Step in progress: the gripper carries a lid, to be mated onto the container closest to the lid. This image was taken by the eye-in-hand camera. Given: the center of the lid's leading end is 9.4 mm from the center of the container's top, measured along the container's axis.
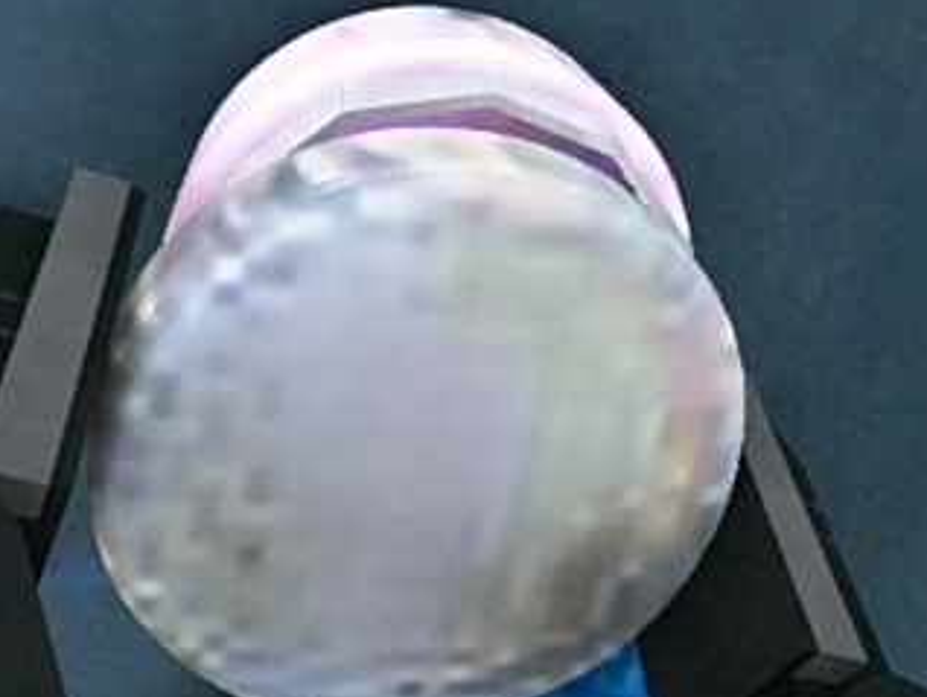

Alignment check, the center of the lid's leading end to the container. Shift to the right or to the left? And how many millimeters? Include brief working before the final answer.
Leading end at [413, 422], container at [445, 344]
Gap along the axis ≈ 9.4 mm
Pushed straight on, it lands at [406, 372]
Its miss has a component of 43.9 px to the left
Scale that way ≈ 9.57 px/mm
Offset = 43.9 / 9.57 = 4.6 mm
Answer: 4.6 mm right

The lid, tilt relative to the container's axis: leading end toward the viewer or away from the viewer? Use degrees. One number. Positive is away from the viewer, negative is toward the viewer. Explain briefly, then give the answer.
If it were straight, the lid would be seen about 34° from end-on
It's seen about 34° from end-on
Its back end leans 34 - 34 = 0°
Answer: 0

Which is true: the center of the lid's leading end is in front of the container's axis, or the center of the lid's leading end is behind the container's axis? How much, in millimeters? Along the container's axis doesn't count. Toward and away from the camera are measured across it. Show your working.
Leading end at [413, 422], container at [445, 344]
Gap along the axis ≈ 9.4 mm
Pushed straight on, it lands at [406, 372]
Its miss has a component of 19.8 px away from the viewer
Scale that way ≈ 8.23 px/mm
Offset = 19.8 / 8.23 = 2.4 mm
Answer: 2.4 mm behind

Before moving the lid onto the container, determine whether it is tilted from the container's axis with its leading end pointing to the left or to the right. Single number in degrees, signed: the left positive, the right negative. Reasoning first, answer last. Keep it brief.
Leading end at [413, 422]
10 mm back along its center line: [431, 484]
If it were straight, that would be at [423, 486]
The difference has a component of 8.0 px to the right
At about 11.27 px/mm, that's 8.0 / 11.27 = 0.7 mm
Its back end leans asin(0.7 / 10) = 4° that way, so its leading end points to the left
Answer: 4

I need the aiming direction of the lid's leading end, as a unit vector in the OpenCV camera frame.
[-0.15, -0.40, 0.90]

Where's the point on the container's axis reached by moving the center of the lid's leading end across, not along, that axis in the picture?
[456, 393]
